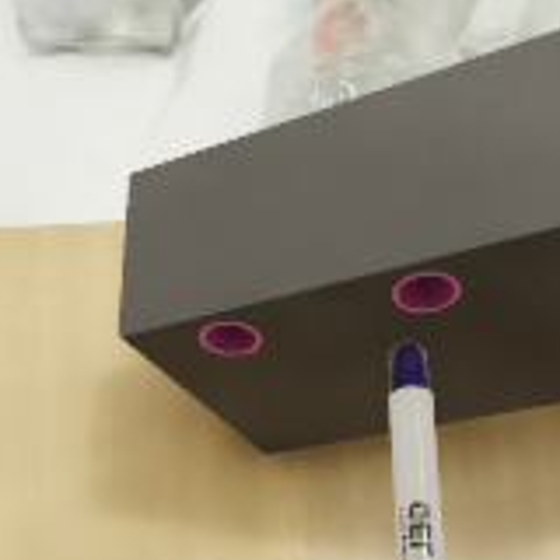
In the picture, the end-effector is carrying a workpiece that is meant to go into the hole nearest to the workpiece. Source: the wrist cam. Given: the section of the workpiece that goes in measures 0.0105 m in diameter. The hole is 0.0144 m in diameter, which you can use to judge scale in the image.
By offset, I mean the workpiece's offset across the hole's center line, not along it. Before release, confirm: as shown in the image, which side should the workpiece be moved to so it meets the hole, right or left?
Right
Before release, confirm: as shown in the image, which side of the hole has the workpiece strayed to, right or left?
Left
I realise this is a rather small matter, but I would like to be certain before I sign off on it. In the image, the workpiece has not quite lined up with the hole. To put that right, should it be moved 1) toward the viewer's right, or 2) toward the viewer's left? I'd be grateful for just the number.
1
